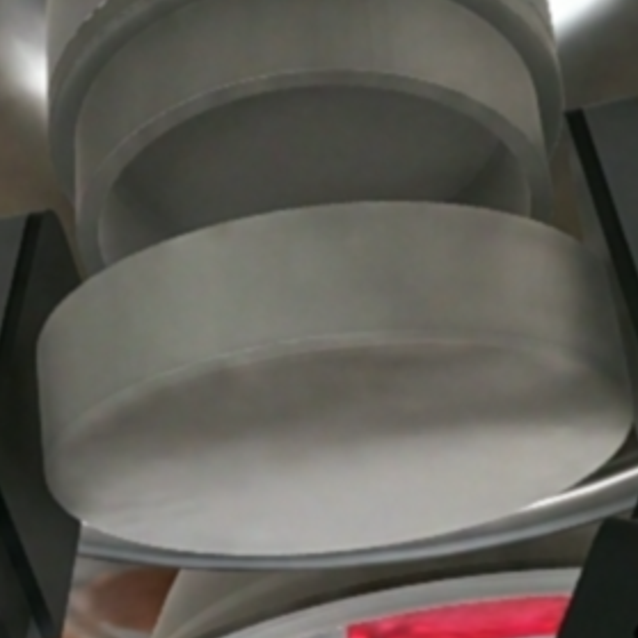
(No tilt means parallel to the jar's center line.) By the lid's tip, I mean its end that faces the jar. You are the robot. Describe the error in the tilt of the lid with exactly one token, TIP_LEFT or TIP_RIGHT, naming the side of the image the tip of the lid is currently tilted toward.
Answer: TIP_LEFT
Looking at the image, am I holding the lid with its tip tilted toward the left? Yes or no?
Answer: Yes
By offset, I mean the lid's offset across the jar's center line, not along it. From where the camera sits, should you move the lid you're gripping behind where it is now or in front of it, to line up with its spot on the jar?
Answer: In front
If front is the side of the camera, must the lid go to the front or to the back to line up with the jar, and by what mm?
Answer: To the front, 3.0 mm.
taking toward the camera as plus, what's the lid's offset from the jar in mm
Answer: -3.0 mm
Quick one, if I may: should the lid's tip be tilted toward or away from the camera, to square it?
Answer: Away
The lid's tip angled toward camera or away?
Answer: toward
